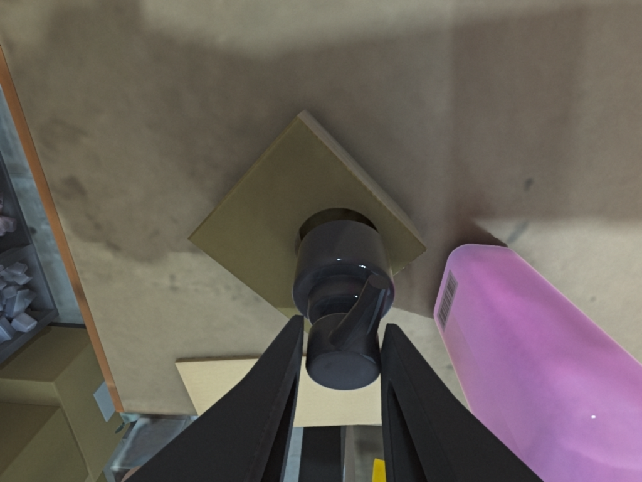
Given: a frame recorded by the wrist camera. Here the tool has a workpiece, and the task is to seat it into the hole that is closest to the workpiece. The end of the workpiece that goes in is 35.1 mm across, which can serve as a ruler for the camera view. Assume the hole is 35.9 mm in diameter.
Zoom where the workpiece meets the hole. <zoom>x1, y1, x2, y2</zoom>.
<zoom>170, 150, 450, 430</zoom>
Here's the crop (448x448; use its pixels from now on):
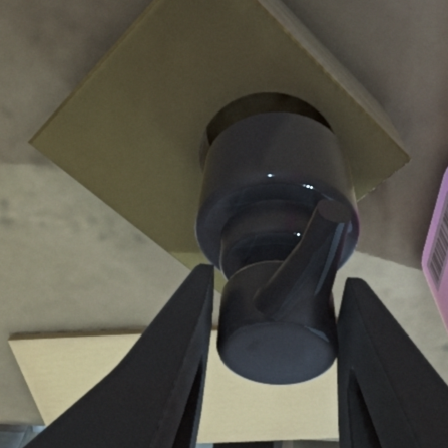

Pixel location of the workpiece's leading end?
[276, 172]

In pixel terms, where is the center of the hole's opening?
[268, 157]

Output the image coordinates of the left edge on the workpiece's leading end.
[205, 172]

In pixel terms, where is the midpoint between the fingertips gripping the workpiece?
[276, 294]

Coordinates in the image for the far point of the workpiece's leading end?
[277, 223]

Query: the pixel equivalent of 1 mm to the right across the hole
3.9

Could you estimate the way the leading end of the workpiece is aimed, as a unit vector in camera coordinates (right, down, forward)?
[0.05, -0.60, 0.80]

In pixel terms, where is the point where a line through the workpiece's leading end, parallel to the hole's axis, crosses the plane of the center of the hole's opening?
[275, 157]

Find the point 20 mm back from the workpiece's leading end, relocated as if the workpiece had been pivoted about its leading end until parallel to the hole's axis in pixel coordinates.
[278, 217]

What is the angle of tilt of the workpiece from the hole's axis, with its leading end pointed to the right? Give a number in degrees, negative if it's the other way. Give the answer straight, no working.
1

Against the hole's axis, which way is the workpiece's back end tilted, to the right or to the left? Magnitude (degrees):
1° left

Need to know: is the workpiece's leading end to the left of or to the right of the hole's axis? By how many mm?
2 mm right

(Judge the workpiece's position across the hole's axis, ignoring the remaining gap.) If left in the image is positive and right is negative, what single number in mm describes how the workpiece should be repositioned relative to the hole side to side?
+2 mm

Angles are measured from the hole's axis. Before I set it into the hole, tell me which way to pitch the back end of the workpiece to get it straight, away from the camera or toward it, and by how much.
Toward the camera by 11°

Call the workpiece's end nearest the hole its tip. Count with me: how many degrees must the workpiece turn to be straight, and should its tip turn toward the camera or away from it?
11 degrees, away from the camera.
